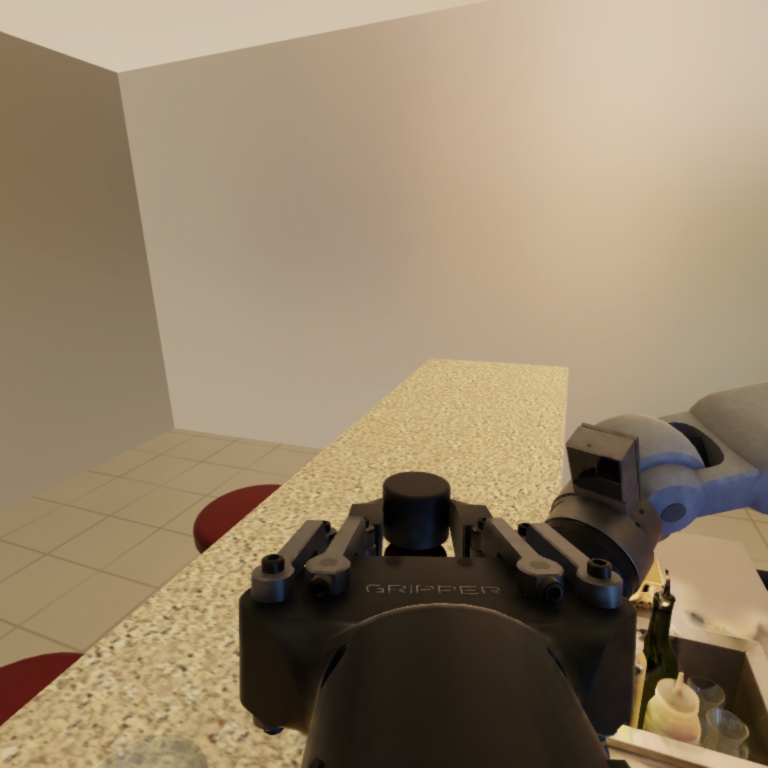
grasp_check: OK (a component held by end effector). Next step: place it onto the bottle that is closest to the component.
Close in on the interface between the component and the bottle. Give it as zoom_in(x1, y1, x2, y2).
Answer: zoom_in(320, 460, 480, 620)
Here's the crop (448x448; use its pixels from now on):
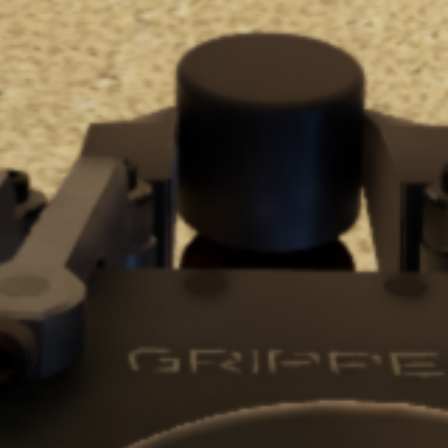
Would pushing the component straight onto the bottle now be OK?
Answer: No. Swing the component's top 5° toward the viewer, pivoting on its bottom. Shift the component 12.1 mm toward the viewer. Then guide it straight on.
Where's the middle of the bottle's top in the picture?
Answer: [267, 262]
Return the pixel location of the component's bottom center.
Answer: [267, 200]
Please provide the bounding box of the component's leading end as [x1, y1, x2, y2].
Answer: [174, 157, 361, 250]
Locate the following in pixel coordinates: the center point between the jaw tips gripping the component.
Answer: [266, 117]
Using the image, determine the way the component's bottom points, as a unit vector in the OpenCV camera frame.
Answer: [-0.01, 0.98, 0.20]
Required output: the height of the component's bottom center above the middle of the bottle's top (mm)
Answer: 3.0
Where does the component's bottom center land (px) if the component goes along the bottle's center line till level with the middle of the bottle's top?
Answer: [267, 216]
